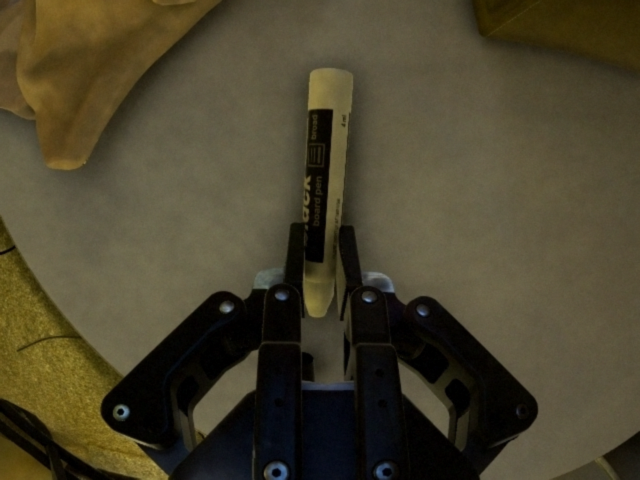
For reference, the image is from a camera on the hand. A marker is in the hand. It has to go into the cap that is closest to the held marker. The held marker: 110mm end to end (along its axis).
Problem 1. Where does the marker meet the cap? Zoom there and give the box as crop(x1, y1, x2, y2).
crop(170, 160, 410, 400)
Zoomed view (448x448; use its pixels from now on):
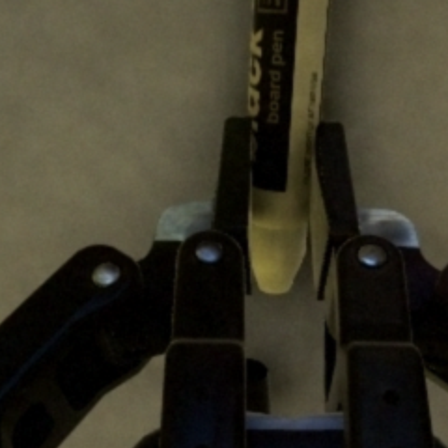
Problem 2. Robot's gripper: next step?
Move the marker 8.3 mm left and 2.7 mm away from the camera. Then slide it straight in.
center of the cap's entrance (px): [242, 372]
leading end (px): [274, 286]
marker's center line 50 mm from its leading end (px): [286, 92]
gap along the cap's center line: 28.5 mm
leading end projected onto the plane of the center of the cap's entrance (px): [271, 378]
